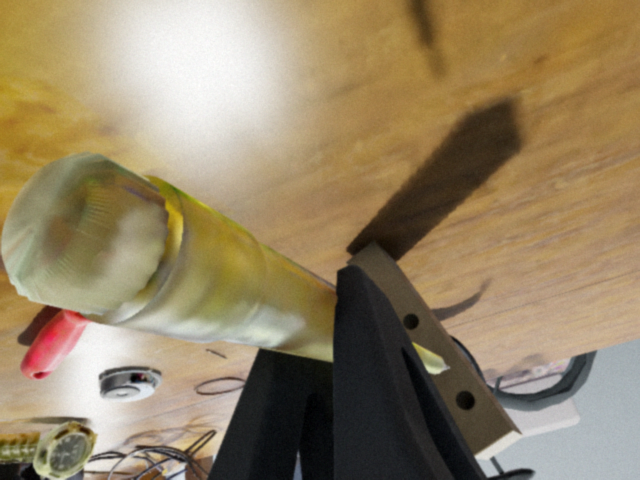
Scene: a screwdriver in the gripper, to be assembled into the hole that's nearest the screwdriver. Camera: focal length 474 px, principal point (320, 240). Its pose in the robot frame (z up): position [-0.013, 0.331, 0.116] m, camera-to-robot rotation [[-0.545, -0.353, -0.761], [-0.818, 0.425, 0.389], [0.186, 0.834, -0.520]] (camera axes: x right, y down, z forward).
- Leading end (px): (446, 368)
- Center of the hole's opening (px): (465, 400)
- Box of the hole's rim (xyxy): [455, 390, 474, 410]
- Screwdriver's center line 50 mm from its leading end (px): (401, 351)
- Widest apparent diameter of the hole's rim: 20 px
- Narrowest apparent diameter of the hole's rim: 18 px
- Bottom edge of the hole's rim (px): (466, 410)
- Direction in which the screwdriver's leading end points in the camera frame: [0.45, 0.31, 0.84]
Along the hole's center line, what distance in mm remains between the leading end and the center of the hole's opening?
Can't tell exactly when looking along the axis: about 23 to 44 mm. A look from the side would settle it.
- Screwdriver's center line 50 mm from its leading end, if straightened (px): (396, 333)
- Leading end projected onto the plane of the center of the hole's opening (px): (467, 383)
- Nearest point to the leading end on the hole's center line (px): (443, 387)
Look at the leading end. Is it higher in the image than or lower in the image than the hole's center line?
Higher
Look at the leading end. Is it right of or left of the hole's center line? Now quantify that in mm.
Right, 1.7 mm
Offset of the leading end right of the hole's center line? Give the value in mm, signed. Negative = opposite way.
1.7
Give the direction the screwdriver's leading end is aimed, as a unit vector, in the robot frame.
[-0.99, 0.09, -0.09]
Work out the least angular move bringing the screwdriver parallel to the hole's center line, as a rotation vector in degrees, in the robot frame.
[1, 5, 0]
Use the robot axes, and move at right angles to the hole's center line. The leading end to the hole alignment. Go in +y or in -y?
+y
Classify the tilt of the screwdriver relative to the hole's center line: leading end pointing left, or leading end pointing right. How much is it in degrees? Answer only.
Left, 1 degree
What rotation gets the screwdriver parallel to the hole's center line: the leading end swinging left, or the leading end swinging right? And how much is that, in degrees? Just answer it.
Right, 1 degree
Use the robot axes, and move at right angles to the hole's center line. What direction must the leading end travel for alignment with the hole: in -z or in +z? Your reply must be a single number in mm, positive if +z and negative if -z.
5.6
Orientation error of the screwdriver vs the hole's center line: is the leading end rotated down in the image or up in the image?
Up
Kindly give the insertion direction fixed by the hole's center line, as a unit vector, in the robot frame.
[-1.00, 0.10, 0.00]
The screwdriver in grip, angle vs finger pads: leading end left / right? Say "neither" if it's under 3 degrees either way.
neither
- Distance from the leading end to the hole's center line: 6.4 mm
